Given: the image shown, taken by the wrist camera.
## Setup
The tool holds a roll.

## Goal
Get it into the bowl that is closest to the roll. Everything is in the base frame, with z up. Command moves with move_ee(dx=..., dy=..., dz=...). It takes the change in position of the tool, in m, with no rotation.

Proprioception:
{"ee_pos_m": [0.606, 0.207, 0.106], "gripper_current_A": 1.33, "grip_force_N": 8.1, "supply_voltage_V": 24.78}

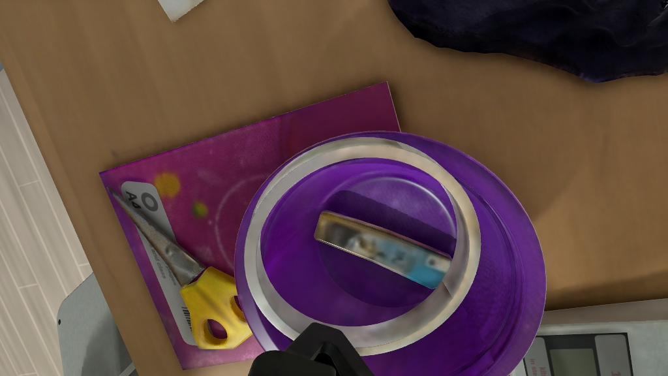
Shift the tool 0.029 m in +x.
move_ee(dx=0.029, dy=0.000, dz=0.000)
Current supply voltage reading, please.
24.78 V
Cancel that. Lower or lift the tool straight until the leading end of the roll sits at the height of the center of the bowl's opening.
move_ee(dx=0.000, dy=0.000, dz=-0.025)
